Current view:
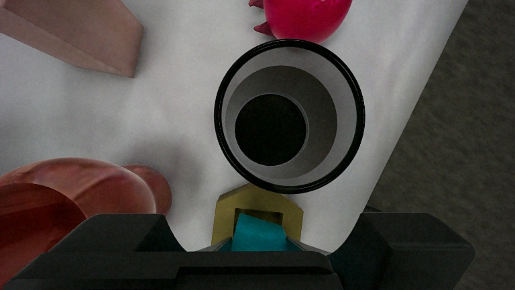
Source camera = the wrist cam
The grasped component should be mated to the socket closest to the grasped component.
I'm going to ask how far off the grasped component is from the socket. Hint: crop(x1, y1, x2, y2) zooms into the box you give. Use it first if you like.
crop(210, 160, 320, 270)
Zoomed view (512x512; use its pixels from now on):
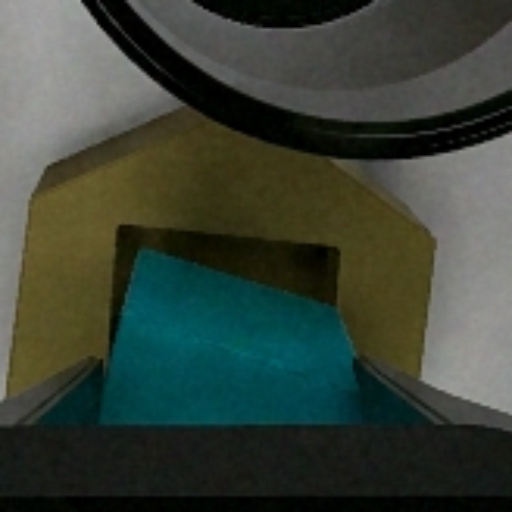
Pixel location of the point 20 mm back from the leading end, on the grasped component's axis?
(218, 419)
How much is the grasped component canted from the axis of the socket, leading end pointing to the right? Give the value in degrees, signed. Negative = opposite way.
1
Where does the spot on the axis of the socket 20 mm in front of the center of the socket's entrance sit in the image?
(228, 391)
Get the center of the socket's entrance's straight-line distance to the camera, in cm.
19.5 cm
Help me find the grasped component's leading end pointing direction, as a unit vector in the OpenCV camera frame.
[-0.04, 0.08, 1.00]
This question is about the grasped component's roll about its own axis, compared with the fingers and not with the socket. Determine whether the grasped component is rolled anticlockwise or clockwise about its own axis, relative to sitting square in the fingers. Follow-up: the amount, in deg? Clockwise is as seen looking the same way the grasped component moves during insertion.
clockwise, 18°
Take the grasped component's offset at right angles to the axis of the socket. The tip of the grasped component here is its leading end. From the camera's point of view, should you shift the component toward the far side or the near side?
The near side
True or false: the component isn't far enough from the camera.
False
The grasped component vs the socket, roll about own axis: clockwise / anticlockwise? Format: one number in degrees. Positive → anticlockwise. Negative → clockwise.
-11
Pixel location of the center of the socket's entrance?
(222, 338)
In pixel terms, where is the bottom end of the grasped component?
(215, 370)
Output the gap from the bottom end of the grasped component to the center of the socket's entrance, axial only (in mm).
3 mm
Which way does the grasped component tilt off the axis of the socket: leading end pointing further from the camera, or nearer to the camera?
further
